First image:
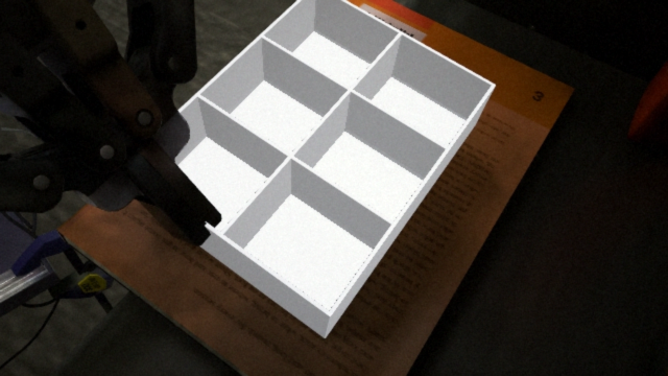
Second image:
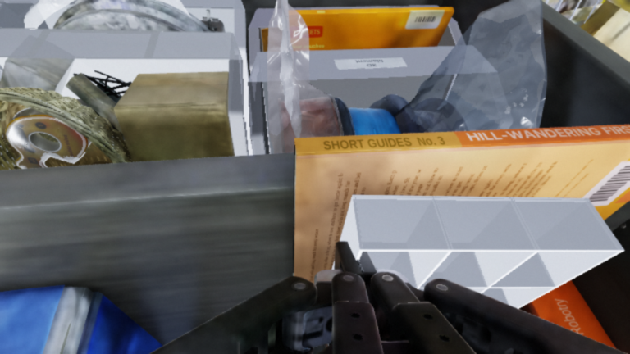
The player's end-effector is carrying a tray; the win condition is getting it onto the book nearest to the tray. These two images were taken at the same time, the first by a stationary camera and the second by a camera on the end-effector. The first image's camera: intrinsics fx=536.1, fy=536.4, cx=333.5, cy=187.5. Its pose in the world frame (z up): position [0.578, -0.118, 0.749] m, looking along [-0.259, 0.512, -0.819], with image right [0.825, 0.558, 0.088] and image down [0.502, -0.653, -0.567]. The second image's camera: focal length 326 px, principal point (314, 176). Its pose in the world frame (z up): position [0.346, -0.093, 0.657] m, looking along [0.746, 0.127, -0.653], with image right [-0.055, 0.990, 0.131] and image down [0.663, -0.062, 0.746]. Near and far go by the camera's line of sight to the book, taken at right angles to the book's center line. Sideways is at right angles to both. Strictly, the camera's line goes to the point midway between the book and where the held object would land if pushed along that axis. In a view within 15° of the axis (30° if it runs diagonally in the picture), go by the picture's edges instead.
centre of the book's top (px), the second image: (464, 227)
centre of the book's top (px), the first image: (353, 148)
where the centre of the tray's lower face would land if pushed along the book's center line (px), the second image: (432, 226)
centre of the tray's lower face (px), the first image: (318, 161)

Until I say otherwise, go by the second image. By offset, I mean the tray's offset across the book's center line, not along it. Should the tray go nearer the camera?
No

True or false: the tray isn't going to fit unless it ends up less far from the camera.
False
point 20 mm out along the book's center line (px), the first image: (358, 118)
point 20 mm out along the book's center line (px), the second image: (478, 256)

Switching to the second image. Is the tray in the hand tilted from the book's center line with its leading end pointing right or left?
right

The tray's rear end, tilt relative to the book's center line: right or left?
left
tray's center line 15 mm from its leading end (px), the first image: (320, 141)
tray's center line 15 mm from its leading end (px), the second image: (445, 264)
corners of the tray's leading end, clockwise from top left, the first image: (137, 202), (313, 30), (475, 125), (325, 339)
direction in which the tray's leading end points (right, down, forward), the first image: [-0.08, 0.47, 0.88]
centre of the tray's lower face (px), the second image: (438, 240)

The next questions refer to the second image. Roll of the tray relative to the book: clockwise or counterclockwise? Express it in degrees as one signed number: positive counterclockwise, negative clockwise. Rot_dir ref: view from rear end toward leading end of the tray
0
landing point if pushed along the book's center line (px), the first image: (316, 174)
